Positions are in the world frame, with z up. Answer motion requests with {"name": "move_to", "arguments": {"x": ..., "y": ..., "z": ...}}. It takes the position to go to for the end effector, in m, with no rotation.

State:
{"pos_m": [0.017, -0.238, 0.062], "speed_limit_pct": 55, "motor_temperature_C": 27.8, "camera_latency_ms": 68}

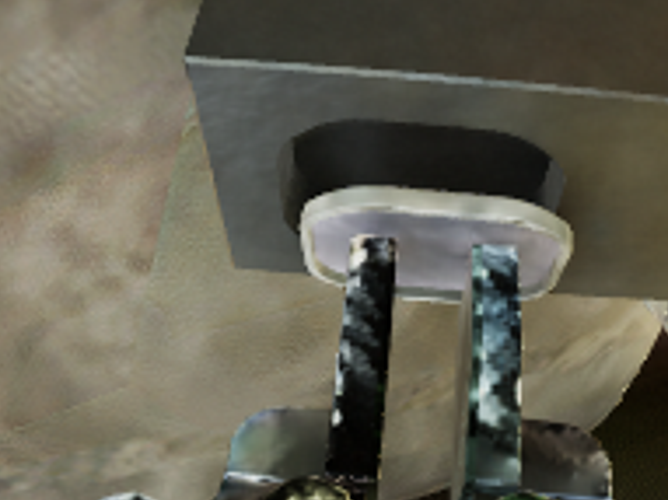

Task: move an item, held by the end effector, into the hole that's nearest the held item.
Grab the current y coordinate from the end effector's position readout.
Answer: -0.238

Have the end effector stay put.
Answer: {"name": "move_to", "arguments": {"x": 0.017, "y": -0.238, "z": 0.062}}
